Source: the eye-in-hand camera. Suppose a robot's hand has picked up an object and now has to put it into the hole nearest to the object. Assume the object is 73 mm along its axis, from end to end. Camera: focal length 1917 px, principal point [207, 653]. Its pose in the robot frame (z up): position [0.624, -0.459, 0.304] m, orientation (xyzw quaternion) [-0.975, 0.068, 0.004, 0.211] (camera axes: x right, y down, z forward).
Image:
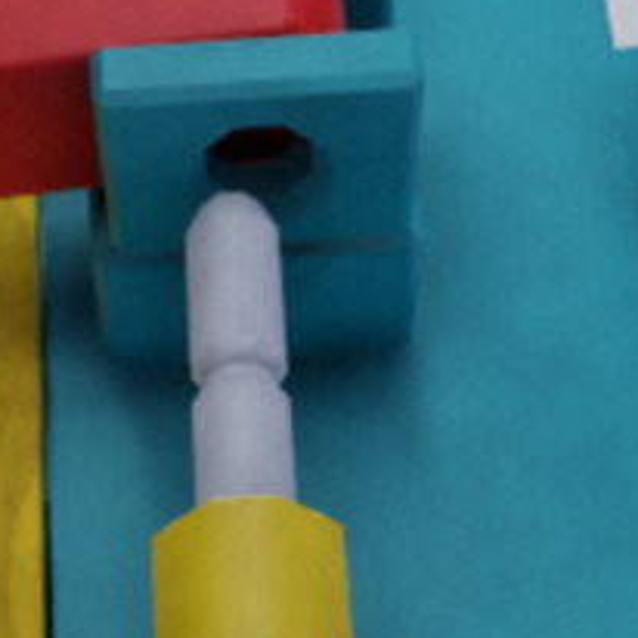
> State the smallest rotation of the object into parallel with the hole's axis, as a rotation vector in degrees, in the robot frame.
[3, 0, 0]
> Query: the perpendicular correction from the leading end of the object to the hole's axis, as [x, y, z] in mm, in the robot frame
[2.8, -0.3, 0.4]
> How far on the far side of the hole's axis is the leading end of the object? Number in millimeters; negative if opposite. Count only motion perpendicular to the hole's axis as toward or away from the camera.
0.4
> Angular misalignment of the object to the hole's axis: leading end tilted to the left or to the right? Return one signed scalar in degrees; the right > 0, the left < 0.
0
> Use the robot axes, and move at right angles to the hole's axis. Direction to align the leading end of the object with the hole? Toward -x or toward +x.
+x
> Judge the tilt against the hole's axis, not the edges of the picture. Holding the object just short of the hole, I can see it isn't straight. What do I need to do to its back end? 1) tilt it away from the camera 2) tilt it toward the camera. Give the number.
1
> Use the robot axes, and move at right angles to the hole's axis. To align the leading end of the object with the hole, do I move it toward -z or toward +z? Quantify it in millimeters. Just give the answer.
+z, 0.4 mm
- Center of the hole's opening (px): [260, 172]
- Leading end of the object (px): [230, 209]
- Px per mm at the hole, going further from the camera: 7.2
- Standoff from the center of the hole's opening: 3.5 mm
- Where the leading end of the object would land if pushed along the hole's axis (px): [228, 177]
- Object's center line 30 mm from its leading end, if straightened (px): [245, 509]
